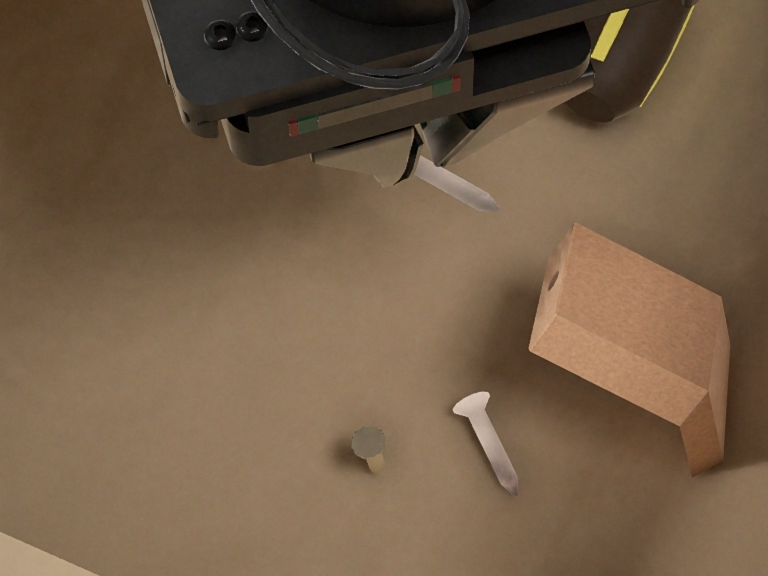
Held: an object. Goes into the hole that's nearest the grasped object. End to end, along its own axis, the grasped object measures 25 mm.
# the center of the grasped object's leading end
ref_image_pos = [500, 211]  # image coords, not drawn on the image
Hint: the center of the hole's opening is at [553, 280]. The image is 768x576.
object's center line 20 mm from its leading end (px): [420, 166]
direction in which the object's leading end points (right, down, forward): [0.87, 0.49, -0.08]
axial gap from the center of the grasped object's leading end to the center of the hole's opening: 18.4 mm
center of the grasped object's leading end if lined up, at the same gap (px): [480, 243]
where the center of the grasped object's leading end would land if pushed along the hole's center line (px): [574, 249]
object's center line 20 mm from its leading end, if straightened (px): [419, 170]
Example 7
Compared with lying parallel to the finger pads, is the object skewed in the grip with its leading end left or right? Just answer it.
right
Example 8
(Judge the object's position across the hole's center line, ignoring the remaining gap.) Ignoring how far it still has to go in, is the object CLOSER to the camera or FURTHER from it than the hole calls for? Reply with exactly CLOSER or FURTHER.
CLOSER
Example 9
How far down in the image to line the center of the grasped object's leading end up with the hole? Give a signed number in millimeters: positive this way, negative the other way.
8.3
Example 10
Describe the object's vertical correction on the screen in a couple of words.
Move it down
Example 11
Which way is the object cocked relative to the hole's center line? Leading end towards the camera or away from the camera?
towards
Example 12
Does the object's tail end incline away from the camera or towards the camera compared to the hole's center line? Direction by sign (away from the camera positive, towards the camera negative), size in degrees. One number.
14
